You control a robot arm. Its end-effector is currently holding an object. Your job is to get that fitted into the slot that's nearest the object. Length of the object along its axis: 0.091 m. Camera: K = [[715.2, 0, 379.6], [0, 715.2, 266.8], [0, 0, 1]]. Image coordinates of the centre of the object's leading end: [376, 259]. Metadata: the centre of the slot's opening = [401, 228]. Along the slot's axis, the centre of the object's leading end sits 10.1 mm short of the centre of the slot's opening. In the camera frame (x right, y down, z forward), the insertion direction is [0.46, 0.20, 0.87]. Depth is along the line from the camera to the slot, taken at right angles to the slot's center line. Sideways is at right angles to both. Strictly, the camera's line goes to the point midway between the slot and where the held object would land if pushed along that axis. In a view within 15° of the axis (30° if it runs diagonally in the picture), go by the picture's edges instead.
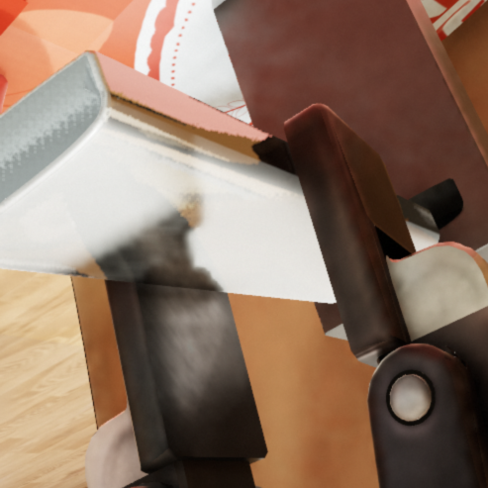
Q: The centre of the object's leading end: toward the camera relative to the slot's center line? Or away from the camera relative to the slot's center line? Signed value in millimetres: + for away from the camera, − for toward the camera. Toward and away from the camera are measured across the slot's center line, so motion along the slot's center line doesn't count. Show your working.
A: Leading end at [376, 259], slot at [401, 228]
Gap along the axis ≈ 10.1 mm
Pushed straight in, it lands at [397, 268]
Its miss has a component of 15.3 px toward the camera
Scale that way ≈ 3.79 px/mm
Offset = 15.3 / 3.79 = 4.0 mm
Answer: -4.0

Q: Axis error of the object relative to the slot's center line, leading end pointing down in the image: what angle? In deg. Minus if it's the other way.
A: -4

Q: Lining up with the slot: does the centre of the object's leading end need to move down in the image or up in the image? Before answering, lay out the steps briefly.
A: Leading end at [376, 259], slot at [401, 228]
Gap along the axis ≈ 10.1 mm
Pushed straight in, it lands at [397, 268]
Its miss has a component of 37.9 px down in the image
Scale that way ≈ 4.35 px/mm
Offset = 37.9 / 4.35 = 8.7 mm
Answer: Up

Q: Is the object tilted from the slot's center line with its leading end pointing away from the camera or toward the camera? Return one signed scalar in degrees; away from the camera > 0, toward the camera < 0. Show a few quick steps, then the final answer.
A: If it were straight, the object would be seen about 31° from end-on
It's seen about 26° from end-on
Its tail end leans 31 - 26 = 5° toward the camera, so its leading end points away from the camera
Answer: 5

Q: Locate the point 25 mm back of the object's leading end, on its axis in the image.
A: [320, 245]

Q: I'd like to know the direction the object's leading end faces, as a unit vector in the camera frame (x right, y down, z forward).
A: [0.42, 0.10, 0.90]

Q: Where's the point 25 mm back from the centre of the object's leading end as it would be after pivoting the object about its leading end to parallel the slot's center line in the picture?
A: [314, 231]

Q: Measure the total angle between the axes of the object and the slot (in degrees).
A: 7 degrees
